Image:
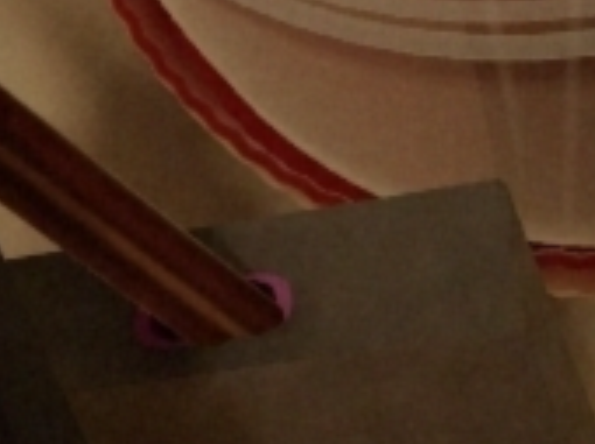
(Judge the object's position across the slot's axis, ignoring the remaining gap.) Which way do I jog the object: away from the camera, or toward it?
away
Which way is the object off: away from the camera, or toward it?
toward
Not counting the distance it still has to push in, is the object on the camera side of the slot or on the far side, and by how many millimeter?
On the camera side, 2.6 mm.
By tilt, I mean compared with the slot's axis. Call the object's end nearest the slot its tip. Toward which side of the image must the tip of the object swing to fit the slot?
Left
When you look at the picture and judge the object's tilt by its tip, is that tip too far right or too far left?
The tip is too far right.
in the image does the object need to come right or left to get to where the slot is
left
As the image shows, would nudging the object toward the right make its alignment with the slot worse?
Yes
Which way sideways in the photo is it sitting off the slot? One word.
right
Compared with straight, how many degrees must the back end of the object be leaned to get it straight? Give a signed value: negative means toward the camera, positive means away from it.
+6°
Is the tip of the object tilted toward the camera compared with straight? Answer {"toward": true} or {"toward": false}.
{"toward": false}
